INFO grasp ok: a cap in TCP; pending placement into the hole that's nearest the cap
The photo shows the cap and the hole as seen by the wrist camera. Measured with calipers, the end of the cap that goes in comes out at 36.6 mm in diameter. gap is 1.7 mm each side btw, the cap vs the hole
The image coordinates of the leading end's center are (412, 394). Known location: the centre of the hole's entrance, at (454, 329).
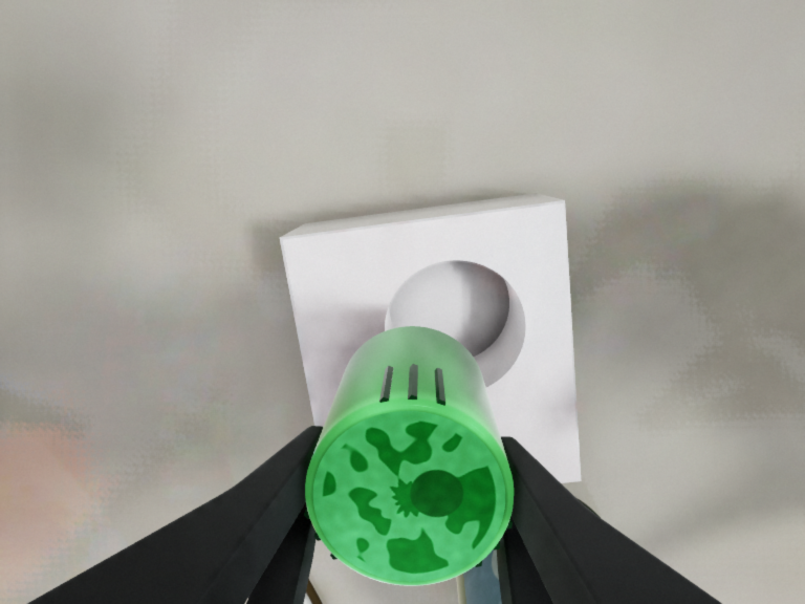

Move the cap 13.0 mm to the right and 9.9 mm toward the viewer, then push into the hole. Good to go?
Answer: Yes. It's already straight, so go ahead.
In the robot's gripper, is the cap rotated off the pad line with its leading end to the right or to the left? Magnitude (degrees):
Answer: 0°
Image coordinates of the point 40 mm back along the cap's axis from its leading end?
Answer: (409, 483)
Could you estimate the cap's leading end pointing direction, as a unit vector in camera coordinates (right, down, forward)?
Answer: [0.03, -0.24, 0.97]
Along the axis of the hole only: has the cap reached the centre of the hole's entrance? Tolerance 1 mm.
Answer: no
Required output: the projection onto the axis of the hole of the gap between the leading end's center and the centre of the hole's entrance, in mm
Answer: 19.4 mm
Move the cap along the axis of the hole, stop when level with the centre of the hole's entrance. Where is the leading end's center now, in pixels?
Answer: (413, 366)
